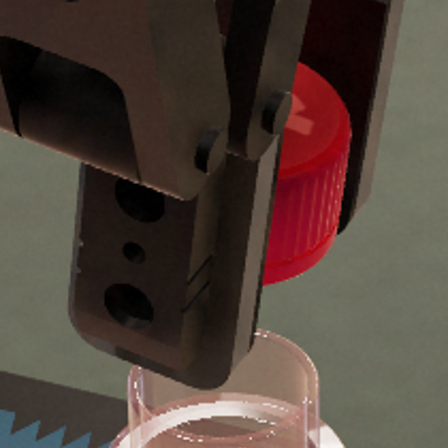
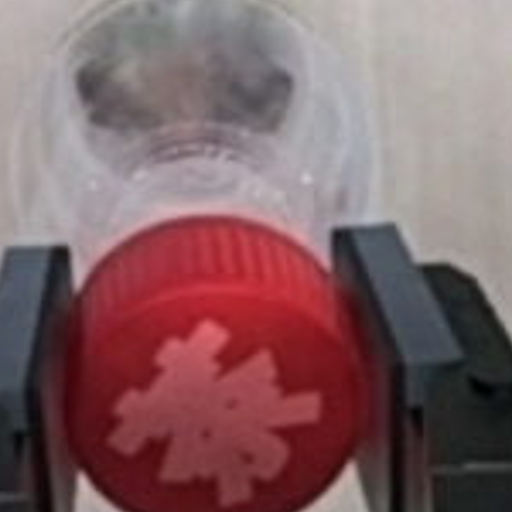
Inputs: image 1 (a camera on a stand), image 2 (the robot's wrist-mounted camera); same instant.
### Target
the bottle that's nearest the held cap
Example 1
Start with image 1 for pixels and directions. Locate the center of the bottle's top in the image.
(223, 382)

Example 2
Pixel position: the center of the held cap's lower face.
(219, 212)

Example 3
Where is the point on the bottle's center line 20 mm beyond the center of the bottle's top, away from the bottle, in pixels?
(220, 256)

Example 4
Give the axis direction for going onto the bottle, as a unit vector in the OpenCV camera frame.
[0.00, 0.78, 0.62]

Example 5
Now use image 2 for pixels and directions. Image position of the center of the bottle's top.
(204, 275)

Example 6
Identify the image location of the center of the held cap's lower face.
(207, 343)

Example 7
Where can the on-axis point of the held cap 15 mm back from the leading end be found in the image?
(214, 414)

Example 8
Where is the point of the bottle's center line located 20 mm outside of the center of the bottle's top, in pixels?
(207, 323)

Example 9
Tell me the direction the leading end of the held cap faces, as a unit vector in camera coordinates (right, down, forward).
[-0.02, -0.20, 0.98]

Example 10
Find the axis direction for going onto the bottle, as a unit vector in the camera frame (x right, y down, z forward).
[0.00, -0.06, 1.00]

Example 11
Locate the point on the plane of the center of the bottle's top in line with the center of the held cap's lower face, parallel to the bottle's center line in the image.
(203, 276)

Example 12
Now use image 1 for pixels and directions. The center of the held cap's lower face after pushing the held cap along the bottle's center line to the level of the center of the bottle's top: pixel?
(223, 382)

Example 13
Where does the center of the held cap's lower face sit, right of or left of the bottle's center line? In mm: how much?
0.0 mm

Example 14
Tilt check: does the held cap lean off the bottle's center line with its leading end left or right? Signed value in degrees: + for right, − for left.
-8

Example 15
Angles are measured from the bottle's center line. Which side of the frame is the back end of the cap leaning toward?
Right

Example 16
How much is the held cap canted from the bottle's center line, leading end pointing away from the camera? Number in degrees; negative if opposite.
3

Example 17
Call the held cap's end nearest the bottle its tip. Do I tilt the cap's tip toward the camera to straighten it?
Yes.
